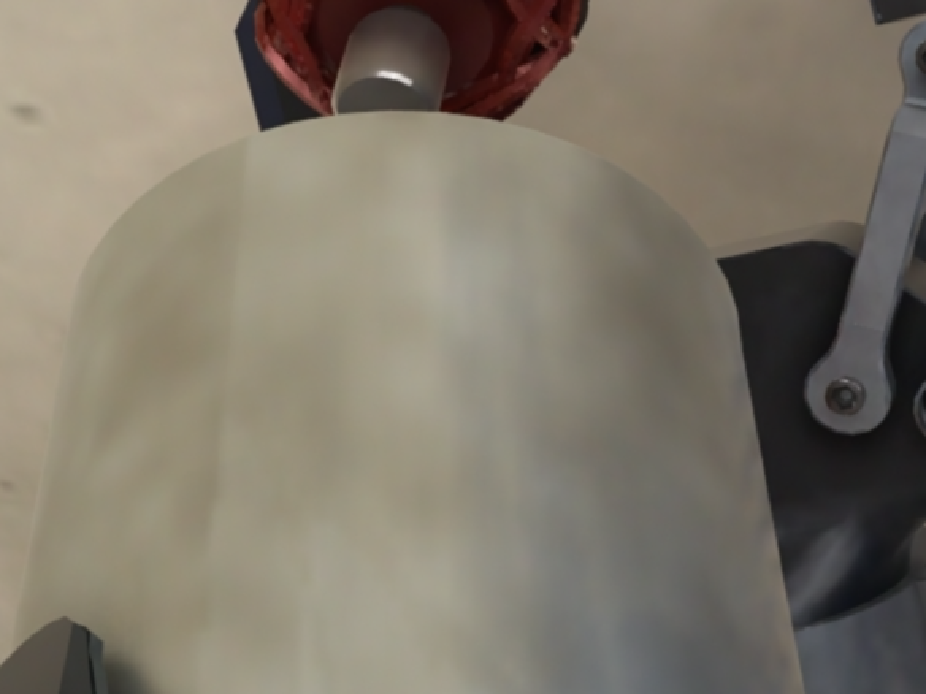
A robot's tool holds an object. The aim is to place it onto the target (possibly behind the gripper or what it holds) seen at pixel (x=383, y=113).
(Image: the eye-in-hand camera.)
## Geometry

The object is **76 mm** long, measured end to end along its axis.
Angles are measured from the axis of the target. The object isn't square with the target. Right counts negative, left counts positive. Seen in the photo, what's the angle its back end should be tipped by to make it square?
9°
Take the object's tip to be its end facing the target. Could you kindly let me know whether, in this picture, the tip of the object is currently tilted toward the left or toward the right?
The tip is tilted toward the left.
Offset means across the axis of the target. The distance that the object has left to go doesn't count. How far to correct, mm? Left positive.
6.9 mm
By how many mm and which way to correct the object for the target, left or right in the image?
6.9 mm left
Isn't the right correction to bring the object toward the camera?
No
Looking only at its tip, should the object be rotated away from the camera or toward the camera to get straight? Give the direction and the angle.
Toward the camera, 2°
